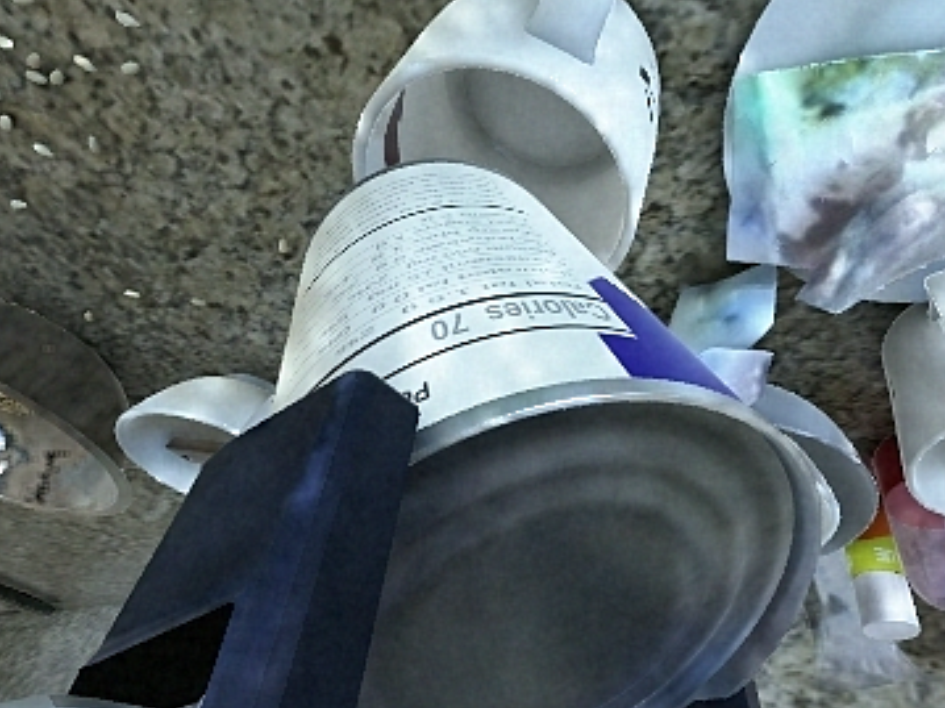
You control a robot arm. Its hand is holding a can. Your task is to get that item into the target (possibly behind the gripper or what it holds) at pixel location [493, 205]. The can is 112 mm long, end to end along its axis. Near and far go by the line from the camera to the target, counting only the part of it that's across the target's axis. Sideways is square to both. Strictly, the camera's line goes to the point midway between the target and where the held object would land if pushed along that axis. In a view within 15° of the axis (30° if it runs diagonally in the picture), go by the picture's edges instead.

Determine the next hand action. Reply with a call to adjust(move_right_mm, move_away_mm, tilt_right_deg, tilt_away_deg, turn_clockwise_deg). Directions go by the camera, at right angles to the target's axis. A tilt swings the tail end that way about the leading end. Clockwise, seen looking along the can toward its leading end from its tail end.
adjust(2.0, -14.3, -16, 26, 0)

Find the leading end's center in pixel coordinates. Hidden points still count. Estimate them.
[445, 291]

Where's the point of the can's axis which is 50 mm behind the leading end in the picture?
[475, 383]

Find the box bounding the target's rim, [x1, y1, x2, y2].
[362, 68, 625, 306]

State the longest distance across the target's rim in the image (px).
278 px

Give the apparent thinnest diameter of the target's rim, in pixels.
223 px

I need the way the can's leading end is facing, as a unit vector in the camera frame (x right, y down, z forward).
[-0.33, -0.43, 0.84]

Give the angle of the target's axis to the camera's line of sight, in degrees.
35°

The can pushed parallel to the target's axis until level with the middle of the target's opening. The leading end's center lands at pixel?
[472, 235]
